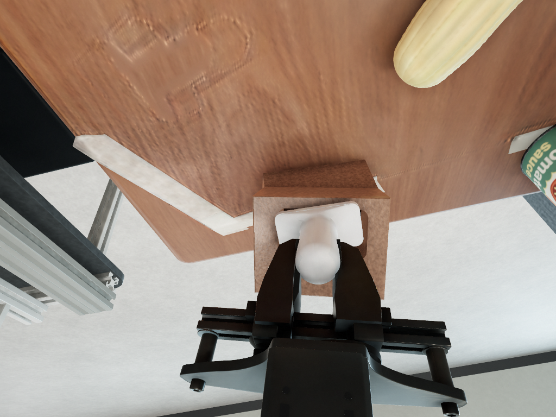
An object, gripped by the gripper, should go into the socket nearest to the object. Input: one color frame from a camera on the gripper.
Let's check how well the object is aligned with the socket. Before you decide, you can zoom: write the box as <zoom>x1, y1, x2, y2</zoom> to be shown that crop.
<zoom>200, 140, 380, 320</zoom>
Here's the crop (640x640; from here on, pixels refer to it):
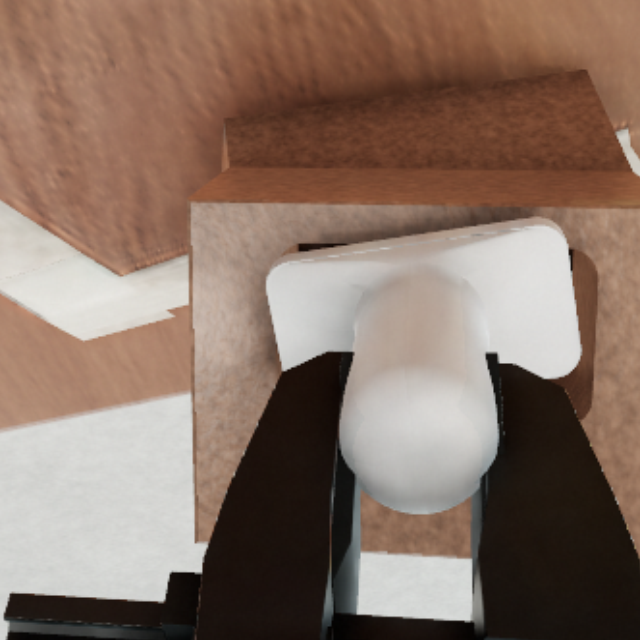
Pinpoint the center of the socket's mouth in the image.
[432, 335]
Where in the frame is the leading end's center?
[421, 309]
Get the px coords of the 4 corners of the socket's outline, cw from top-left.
[275, 242], [600, 248], [591, 429], [276, 416]
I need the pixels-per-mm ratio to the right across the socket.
6.0
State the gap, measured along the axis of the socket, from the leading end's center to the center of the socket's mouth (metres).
0.0023 m
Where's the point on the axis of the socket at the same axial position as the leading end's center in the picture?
[432, 339]
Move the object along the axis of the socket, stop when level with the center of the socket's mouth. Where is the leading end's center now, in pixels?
[422, 305]
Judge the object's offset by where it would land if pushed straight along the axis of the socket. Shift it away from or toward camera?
Away
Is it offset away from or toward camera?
Toward
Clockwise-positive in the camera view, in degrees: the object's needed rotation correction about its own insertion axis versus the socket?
10°
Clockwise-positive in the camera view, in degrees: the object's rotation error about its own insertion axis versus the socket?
-10°
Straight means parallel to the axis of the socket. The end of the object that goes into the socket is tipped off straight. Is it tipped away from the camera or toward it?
toward
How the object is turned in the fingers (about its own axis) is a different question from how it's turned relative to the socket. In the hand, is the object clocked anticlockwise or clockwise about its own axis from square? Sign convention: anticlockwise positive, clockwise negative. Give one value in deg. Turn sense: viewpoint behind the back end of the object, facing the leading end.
10
